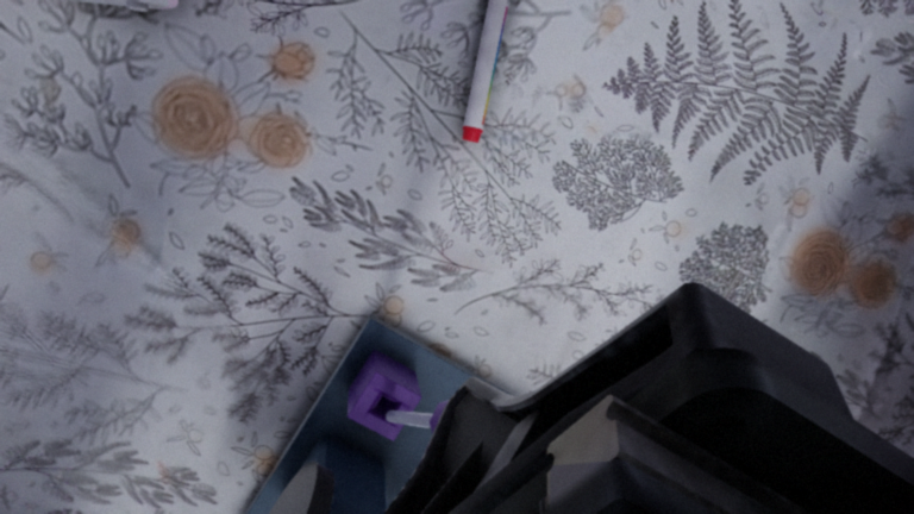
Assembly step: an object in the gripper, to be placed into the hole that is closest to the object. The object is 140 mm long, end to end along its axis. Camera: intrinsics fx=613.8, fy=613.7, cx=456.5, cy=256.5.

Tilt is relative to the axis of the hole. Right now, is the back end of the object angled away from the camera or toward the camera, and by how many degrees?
Toward the camera, 20.5 degrees
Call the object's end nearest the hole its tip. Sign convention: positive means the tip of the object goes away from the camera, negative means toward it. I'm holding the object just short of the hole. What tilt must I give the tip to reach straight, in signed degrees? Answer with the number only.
-20.5
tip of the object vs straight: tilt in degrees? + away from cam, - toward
+20.5°
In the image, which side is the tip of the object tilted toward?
Left
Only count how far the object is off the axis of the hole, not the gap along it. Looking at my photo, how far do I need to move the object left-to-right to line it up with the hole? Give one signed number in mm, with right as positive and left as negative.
-2.0 mm
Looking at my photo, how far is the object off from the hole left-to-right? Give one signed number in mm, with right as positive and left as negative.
+2.0 mm
